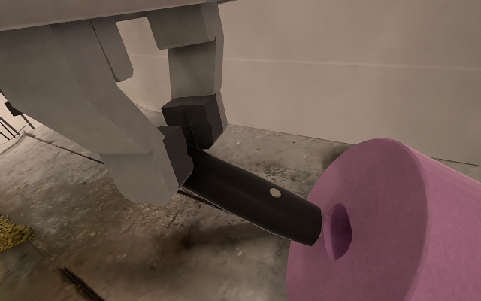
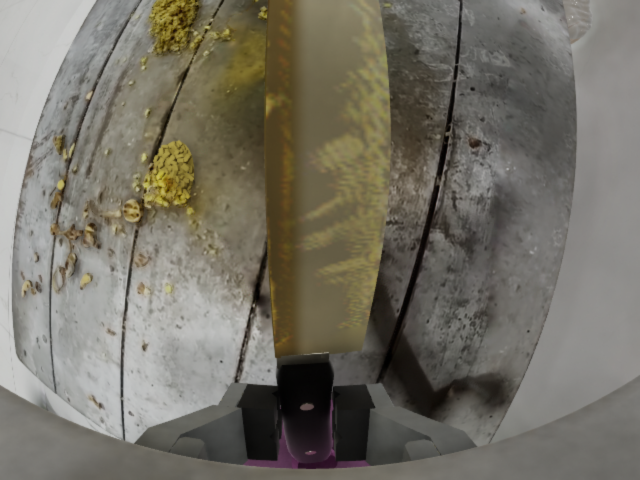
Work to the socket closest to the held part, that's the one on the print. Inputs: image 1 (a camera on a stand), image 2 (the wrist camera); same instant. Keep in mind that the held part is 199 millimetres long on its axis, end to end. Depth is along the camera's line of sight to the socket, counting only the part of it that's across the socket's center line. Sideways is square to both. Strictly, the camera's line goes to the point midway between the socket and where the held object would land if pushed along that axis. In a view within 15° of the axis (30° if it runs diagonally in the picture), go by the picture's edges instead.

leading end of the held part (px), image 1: [319, 229]
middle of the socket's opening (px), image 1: [336, 229]
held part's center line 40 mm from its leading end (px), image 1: [215, 177]
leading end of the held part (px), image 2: [310, 454]
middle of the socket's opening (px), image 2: [314, 461]
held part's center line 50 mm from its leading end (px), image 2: [308, 405]
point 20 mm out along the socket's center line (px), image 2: [307, 450]
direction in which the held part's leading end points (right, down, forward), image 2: [-0.01, 0.87, 0.49]
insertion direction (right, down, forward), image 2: [0.12, 0.82, 0.56]
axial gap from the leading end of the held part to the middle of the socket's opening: 5.4 mm
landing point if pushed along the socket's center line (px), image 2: [312, 457]
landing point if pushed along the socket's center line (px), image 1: [332, 235]
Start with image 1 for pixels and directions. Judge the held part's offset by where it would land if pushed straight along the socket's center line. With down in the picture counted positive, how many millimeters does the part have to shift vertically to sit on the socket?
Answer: -2.2 mm
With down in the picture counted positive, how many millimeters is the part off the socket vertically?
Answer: 2.2 mm
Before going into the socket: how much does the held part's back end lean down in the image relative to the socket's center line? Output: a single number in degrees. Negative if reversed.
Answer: -2.3
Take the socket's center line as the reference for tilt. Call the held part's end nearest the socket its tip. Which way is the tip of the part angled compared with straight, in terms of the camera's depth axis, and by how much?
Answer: Toward the camera, 8.4°
